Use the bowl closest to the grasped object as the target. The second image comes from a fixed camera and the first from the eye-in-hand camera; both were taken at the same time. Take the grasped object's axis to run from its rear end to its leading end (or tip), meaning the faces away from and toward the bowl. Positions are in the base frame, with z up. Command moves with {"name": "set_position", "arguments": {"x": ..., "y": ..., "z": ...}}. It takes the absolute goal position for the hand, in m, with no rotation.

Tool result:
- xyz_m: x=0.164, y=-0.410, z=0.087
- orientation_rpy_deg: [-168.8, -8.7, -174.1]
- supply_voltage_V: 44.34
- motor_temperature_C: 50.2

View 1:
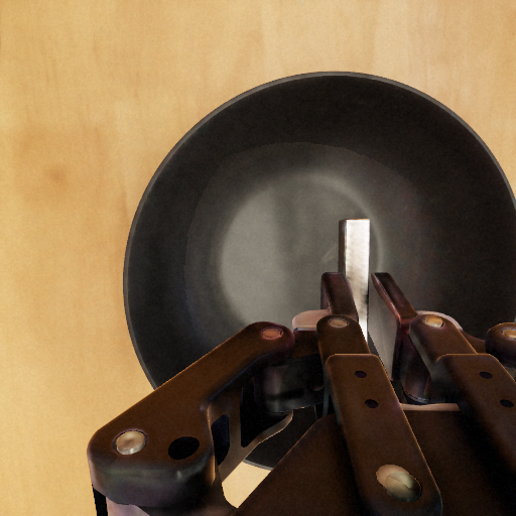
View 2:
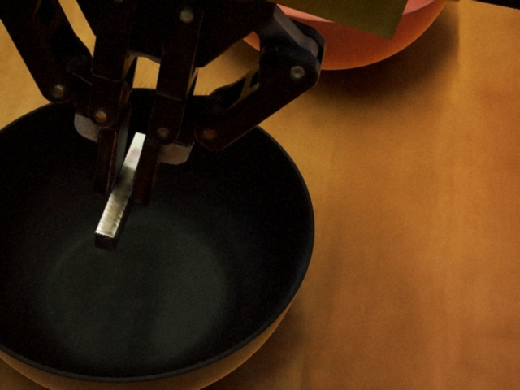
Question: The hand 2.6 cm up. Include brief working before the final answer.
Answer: Now at x=0.164, y=-0.410, z=0.087
Move by x=0.000, y=0.000, z=0.026
x: 0.164 + 0.000 = 0.164
y: -0.410 + 0.000 = -0.410
z: 0.087 + 0.026 = 0.113
Answer: {"name": "set_position", "arguments": {"x": 0.164, "y": -0.410, "z": 0.113}}
